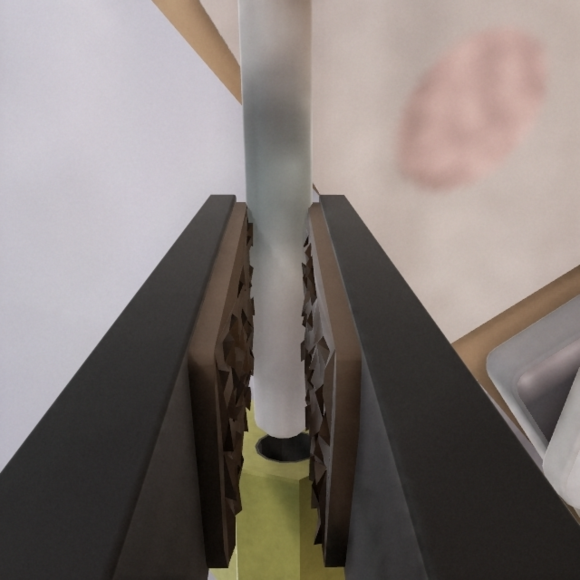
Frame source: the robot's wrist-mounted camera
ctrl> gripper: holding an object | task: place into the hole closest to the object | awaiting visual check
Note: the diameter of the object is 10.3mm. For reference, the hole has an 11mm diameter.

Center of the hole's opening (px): (288, 445)
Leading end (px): (283, 428)
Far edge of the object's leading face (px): (283, 414)
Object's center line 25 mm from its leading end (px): (281, 294)
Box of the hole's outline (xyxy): [258, 431, 318, 461]
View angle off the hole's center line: 62.1 deg
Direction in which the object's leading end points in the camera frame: [0.01, 0.96, 0.29]
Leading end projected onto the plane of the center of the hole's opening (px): (283, 446)

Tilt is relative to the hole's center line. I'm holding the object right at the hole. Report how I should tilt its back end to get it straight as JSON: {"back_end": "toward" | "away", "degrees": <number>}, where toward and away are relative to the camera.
{"back_end": "away", "degrees": 6.7}

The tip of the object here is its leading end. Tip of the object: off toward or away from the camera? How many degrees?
Away, 6.7°
